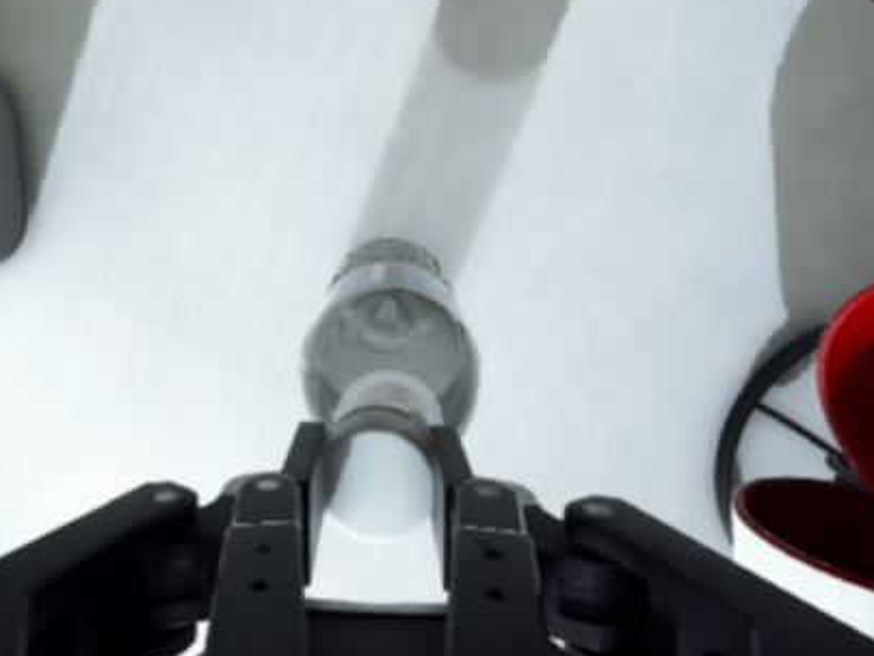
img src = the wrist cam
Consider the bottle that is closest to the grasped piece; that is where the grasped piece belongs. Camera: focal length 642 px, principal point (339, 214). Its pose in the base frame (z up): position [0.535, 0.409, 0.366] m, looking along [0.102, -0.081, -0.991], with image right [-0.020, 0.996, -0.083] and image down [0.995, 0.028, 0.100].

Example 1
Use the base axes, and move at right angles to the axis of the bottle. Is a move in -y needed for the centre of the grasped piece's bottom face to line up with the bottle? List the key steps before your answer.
Move right ≈ 2.5 mm, along [0.00, 1.00, 0.00]
Move away from the camera ≈ -0.8 mm, along [1.00, 0.00, 0.00]
y: 2.5 × 1.0 + -0.8 × 0.0 = 2.5 mm
Answer: No

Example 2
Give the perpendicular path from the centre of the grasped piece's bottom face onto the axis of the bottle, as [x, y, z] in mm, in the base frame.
[-0.8, 2.5, 0.0]

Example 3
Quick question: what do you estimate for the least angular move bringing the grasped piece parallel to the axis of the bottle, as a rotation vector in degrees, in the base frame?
[0, 3, 0]

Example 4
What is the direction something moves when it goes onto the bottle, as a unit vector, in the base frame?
[0.00, 0.00, -1.00]
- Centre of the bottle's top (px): (388, 424)
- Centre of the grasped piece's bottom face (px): (378, 459)
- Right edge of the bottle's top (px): (443, 427)
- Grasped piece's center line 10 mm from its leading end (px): (377, 476)
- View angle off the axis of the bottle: 24°
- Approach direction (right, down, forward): [0.08, -0.10, 0.99]
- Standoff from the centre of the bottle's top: 20.5 mm
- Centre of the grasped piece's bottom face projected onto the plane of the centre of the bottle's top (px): (380, 426)
